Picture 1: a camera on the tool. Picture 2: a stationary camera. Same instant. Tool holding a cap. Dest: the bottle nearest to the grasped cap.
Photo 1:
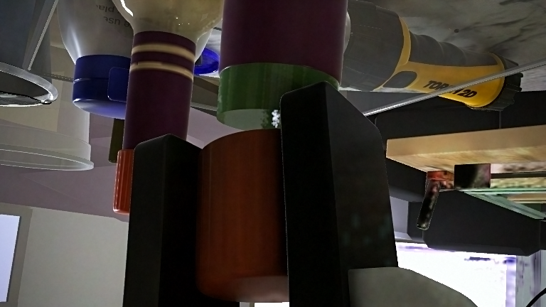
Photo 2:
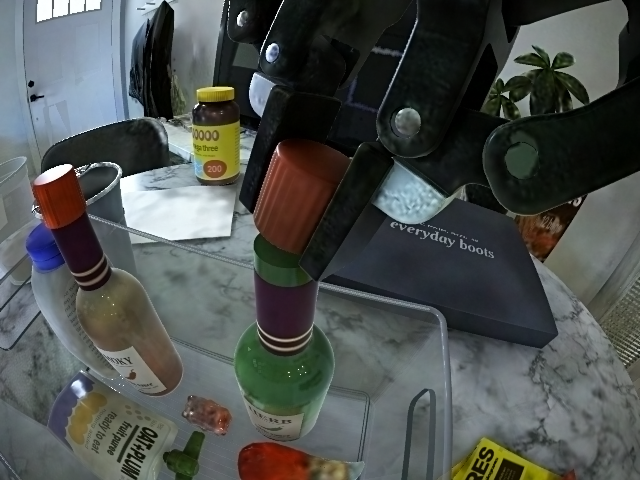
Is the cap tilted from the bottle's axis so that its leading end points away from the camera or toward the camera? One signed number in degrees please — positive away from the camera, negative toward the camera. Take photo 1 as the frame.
15.3
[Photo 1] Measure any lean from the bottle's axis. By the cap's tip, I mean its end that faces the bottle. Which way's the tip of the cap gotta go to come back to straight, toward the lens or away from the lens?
Toward
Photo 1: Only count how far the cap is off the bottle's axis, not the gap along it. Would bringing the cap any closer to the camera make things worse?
Yes
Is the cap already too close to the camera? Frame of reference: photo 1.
Yes
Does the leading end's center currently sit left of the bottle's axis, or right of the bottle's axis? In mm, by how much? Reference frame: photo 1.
left, 1 mm
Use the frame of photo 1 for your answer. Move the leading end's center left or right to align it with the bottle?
right
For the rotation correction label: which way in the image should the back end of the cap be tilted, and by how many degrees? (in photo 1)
Left, 5.7°
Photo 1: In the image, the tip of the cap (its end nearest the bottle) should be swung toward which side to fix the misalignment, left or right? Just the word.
right
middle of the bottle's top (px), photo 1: (276, 124)
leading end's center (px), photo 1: (269, 159)
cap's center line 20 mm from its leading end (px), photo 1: (272, 278)
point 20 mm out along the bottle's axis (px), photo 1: (266, 241)
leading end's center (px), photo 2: (293, 224)
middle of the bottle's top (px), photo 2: (288, 244)
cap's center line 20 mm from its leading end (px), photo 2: (321, 165)
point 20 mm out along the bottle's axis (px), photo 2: (291, 183)
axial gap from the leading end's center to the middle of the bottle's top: 6 mm
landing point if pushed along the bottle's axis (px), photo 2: (292, 242)
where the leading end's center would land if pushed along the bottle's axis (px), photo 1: (272, 121)
